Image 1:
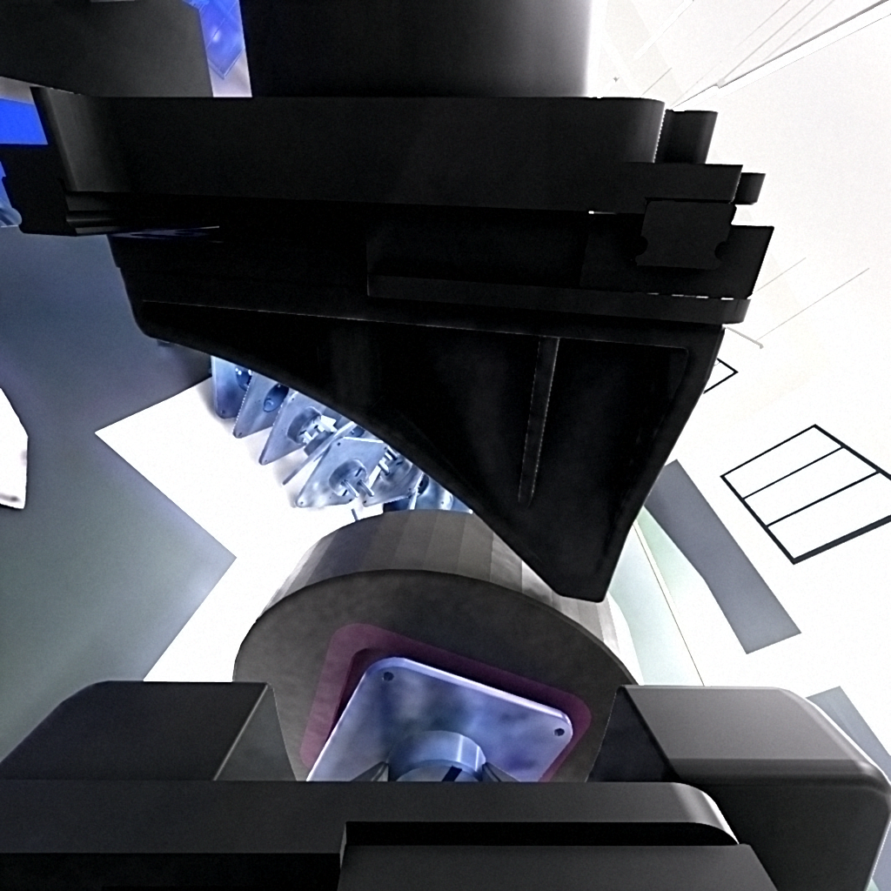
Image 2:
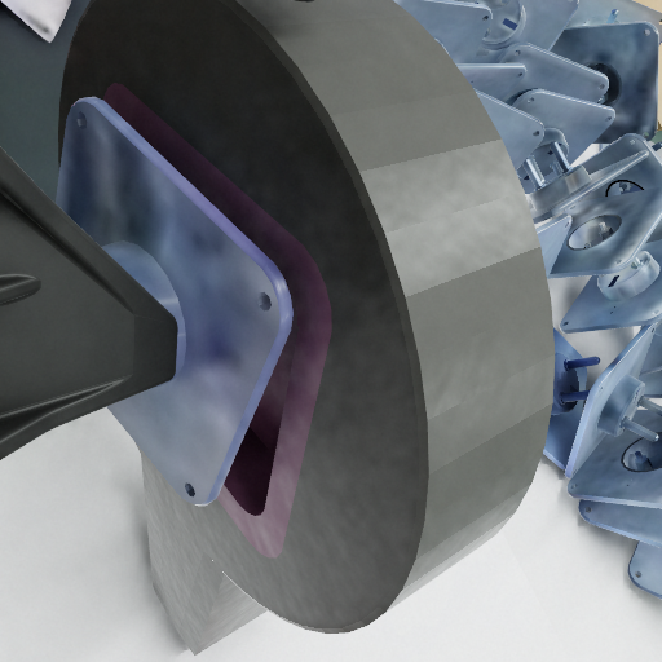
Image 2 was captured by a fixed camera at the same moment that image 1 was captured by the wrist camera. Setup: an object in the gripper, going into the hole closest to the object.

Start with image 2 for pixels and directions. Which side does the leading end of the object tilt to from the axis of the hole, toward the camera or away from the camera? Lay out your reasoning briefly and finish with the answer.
If it were straight, the object would be seen about 69° from end-on
It's seen about 58° from end-on
Its tail end leans 69 - 58 = 11° toward the camera, so its leading end points away from the camera
Answer: away
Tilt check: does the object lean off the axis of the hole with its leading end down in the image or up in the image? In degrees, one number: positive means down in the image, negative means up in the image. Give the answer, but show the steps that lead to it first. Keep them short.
Leading end at [151, 310]
10 mm back along its center line: [108, 324]
If it were straight, that would be at [104, 324]
The difference has a component of 1.3 px down in the image
At about 5.18 px/mm, that's 1.3 / 5.18 = 0.3 mm
Its tail end leans asin(0.3 / 10) = 2° that way, so its leading end points up in the image
Answer: -2
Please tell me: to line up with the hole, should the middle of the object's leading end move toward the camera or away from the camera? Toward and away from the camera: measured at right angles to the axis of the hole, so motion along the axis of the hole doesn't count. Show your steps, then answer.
Image 2: leading end at [151, 310], hole at [190, 328]
Image 1: leading end at [435, 755], hole at [431, 740]
Let g be the gap along the axis, d the offset away from image 2's camera, and s the offset downward in image 2
s ≈ -6.1 mm
In image 2 it looks 6.2 mm out along the axis: 0.91 g + 0.4 d + 0.01 s = 6.2
In image 1 it looks 2.1 mm across the axis (right is positive): -0.83 d + 0.56 s = 2.1
Solving: g = 9.8 mm, d = -6.6 mm
Answer: away
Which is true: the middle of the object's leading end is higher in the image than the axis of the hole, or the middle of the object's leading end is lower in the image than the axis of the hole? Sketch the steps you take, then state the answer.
Leading end at [151, 310], hole at [190, 328]
Gap along the axis ≈ 9.8 mm
Pushed straight in, it lands at [193, 297]
Its miss has a component of 28.7 px up in the image
Scale that way ≈ 4.68 px/mm
Offset = 28.7 / 4.68 = 6.1 mm
Answer: higher
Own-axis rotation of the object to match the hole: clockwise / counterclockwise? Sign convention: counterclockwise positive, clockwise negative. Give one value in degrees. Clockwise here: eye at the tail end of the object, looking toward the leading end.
8
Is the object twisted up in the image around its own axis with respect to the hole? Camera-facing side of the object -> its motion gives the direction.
no
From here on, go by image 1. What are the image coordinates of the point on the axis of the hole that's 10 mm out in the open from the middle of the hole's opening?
[426, 771]
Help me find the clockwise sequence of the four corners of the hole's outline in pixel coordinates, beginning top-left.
[357, 639], [568, 712], [492, 822], [318, 762]
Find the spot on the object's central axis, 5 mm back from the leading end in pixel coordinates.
[436, 771]
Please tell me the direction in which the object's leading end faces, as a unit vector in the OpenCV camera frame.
[-0.03, -0.36, 0.93]
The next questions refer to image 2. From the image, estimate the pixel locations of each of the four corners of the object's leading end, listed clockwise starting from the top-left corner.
[84, 77], [310, 292], [211, 516], [49, 321]
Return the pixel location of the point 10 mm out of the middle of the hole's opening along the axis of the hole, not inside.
[148, 342]
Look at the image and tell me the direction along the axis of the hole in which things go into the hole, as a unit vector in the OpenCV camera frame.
[0.77, -0.30, 0.56]
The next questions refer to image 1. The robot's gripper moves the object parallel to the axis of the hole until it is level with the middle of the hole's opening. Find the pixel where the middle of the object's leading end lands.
[440, 724]
